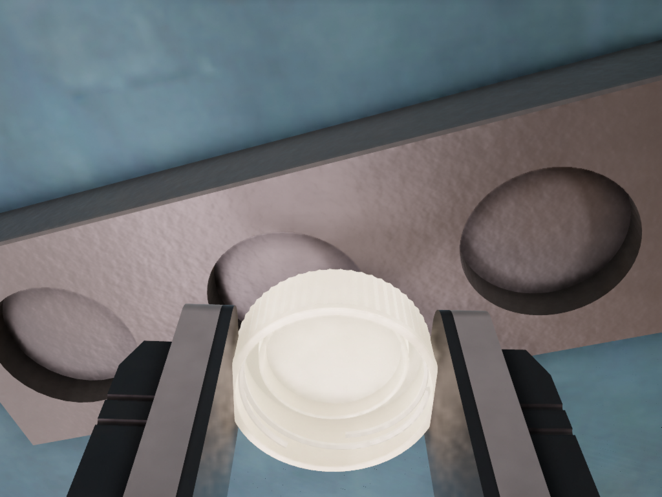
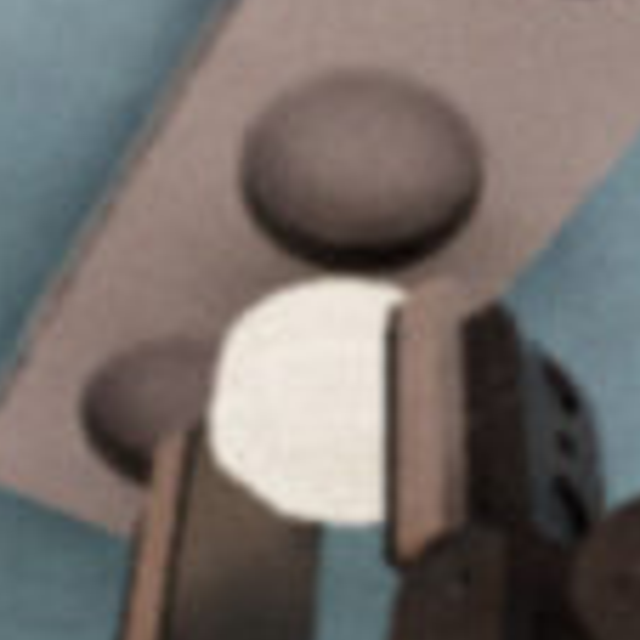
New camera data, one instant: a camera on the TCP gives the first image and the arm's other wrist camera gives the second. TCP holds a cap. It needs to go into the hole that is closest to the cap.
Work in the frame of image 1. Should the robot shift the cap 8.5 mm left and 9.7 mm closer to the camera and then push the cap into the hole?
No. That move goes the wrong way. Tilt the cap's back end 3° left and 4° farther from the camera, pivoting on its leading end. Shift the cap 8.5 mm left and 9.7 mm farther from the camera. Then push it straight in.
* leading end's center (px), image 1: [333, 347]
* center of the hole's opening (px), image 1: [288, 301]
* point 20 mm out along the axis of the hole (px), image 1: [274, 377]
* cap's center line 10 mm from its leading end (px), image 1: [334, 392]
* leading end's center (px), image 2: [345, 369]
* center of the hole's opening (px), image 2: [360, 175]
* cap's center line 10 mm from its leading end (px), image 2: [343, 432]
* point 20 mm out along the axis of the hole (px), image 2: [358, 271]
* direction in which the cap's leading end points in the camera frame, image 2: [0.03, -0.77, 0.64]
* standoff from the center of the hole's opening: 21.8 mm
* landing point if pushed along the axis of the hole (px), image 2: [348, 260]
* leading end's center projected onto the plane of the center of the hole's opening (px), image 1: [340, 264]

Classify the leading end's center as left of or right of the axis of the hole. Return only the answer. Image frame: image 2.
left

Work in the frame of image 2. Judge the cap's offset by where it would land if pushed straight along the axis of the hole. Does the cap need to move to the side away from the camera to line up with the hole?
No

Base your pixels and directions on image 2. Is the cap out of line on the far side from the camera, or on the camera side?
On the far side from the camera, 12.8 mm.
